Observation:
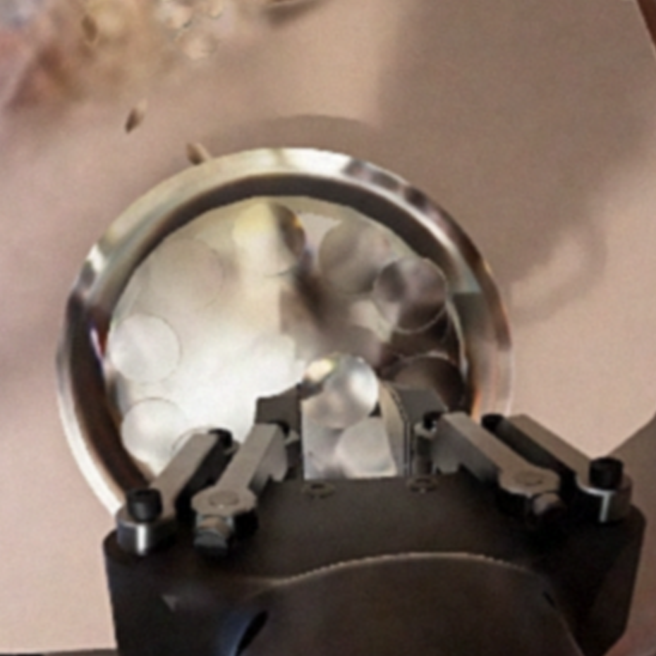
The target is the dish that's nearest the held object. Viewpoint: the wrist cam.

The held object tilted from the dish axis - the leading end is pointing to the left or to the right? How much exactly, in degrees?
Hard to tell from this view: probably between 15.0° left and 13.0° right. I'd look again from closer, or from another side.
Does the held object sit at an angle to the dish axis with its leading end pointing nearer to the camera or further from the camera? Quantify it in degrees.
Can't tell exactly from this view: probably between 23.0° nearer and 6.0° further. A closer look or another angle would help.
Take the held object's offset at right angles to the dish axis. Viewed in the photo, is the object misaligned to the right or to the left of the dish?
Right
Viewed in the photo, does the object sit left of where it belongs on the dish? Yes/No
No
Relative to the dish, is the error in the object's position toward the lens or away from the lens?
Away from the lens
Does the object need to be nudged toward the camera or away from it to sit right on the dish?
Toward it
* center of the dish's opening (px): [285, 385]
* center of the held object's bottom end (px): [338, 390]
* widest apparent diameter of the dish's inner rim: 428 px
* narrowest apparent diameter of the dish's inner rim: 409 px
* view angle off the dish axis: 14.9°
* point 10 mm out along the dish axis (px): [285, 393]
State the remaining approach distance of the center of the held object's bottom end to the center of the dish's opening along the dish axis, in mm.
Hard to tell from nearly end-on: roughly 0 to 21 mm. A side view would settle it.
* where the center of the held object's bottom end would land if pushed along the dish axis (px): [338, 389]
